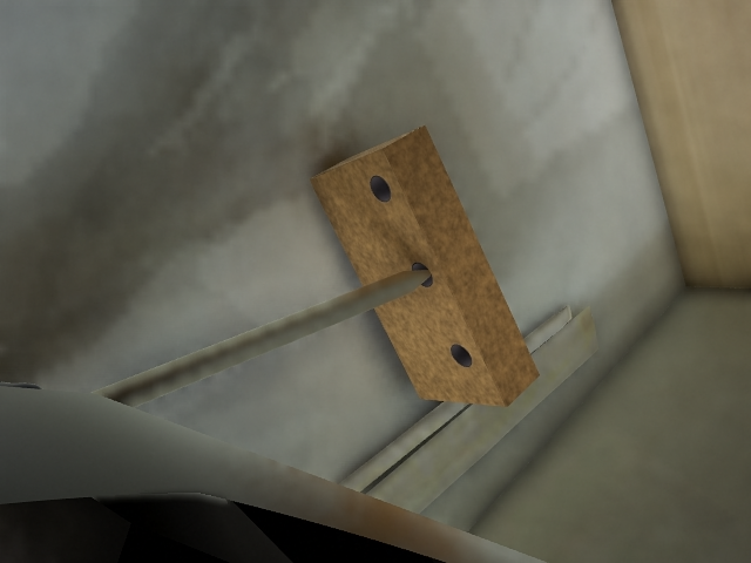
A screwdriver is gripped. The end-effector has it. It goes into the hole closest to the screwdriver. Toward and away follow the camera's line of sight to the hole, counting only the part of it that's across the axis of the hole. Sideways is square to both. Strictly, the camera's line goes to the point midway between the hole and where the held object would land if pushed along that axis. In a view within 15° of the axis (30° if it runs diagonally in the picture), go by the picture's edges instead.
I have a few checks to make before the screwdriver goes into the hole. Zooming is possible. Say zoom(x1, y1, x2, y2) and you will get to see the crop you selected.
zoom(330, 240, 460, 370)
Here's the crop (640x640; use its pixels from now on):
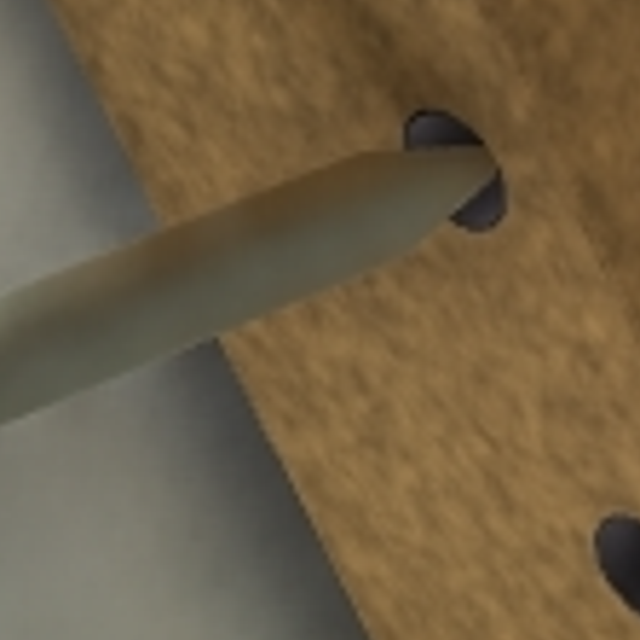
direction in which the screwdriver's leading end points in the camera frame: [0.79, -0.31, 0.52]
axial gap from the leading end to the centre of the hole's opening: 1.2 mm

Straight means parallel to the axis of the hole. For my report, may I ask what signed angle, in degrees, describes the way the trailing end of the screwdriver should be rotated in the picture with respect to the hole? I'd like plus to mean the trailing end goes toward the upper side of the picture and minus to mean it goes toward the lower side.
-11.2°
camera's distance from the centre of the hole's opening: 19.6 cm
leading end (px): (485, 162)
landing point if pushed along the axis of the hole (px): (499, 152)
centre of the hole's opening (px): (453, 170)

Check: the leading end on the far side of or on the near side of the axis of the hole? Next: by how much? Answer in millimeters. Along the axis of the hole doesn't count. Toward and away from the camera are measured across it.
4.6 mm to the near side

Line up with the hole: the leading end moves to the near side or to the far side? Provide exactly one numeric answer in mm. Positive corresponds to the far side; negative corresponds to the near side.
+4.6
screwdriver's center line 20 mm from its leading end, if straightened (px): (241, 341)
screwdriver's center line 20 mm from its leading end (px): (205, 278)
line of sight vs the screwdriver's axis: 54.0°
